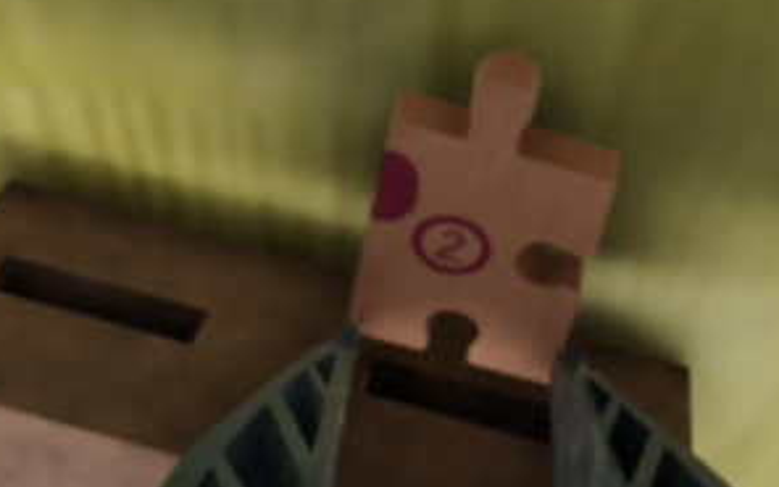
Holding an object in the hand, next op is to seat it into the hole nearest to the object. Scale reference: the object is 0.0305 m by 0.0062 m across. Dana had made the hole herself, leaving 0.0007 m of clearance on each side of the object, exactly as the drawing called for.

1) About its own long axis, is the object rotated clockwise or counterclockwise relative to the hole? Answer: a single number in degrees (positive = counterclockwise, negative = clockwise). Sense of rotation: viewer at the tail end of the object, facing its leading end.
1
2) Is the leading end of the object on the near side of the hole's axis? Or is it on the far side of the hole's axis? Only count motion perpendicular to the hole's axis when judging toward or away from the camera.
Far side
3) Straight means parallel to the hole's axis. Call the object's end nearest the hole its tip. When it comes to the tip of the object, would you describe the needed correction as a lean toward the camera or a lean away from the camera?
Toward
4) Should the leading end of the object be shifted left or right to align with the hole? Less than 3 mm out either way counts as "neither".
Right
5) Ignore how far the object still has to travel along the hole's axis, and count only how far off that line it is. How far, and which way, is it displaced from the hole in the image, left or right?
5.4 mm left
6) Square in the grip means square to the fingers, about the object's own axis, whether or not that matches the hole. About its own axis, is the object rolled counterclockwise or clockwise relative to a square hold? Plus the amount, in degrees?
Clockwise, 8°
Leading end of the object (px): (451, 342)
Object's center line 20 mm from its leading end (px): (483, 247)
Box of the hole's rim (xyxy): [360, 356, 576, 451]
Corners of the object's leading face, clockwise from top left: (354, 299), (555, 353), (551, 386), (344, 330)
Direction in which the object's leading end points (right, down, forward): [-0.19, 0.67, 0.72]
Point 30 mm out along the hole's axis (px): (523, 251)
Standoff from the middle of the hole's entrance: 8.6 mm
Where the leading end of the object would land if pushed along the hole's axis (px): (439, 381)
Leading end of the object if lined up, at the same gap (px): (484, 363)
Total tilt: 6°
